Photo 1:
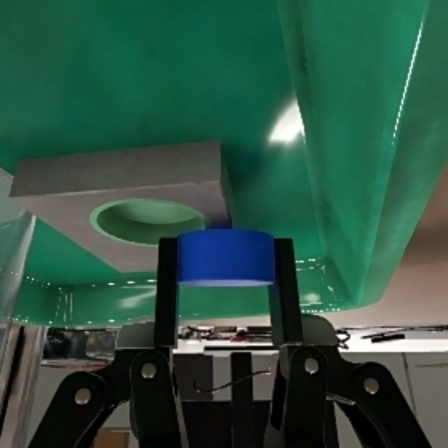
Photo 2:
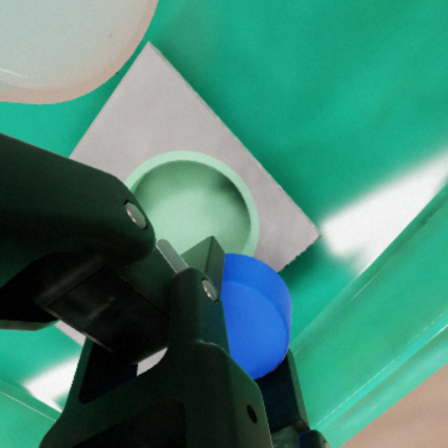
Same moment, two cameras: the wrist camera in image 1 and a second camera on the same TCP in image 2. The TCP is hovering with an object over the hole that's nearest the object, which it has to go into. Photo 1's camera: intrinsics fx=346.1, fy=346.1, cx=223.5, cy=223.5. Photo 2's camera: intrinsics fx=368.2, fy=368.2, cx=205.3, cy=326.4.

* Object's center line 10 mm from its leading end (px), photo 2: (228, 323)
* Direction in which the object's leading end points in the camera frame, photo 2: [0.22, -0.56, 0.80]
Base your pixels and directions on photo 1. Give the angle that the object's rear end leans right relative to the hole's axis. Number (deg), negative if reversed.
0.5
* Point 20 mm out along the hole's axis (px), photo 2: (176, 251)
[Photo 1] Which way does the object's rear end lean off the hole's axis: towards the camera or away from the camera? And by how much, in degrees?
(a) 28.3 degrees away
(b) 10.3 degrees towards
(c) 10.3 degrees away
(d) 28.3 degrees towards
c
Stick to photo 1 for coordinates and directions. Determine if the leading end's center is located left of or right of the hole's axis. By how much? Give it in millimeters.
28.3 mm right
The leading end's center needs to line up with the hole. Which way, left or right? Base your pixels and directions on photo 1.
Left
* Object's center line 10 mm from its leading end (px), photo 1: (225, 265)
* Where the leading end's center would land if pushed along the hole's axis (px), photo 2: (233, 300)
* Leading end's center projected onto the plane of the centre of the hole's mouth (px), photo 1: (224, 227)
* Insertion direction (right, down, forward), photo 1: [-0.01, -0.91, 0.40]
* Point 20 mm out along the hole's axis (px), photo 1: (148, 276)
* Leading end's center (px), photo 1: (224, 239)
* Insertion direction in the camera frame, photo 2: [0.08, -0.49, 0.87]
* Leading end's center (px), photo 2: (233, 306)
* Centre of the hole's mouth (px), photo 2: (185, 231)
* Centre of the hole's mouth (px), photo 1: (152, 226)
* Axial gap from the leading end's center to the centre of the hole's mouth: 5.1 mm
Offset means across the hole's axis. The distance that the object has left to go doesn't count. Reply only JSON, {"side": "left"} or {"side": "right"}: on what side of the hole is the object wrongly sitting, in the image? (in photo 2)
{"side": "right"}
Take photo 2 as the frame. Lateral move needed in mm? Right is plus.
-19.7 mm
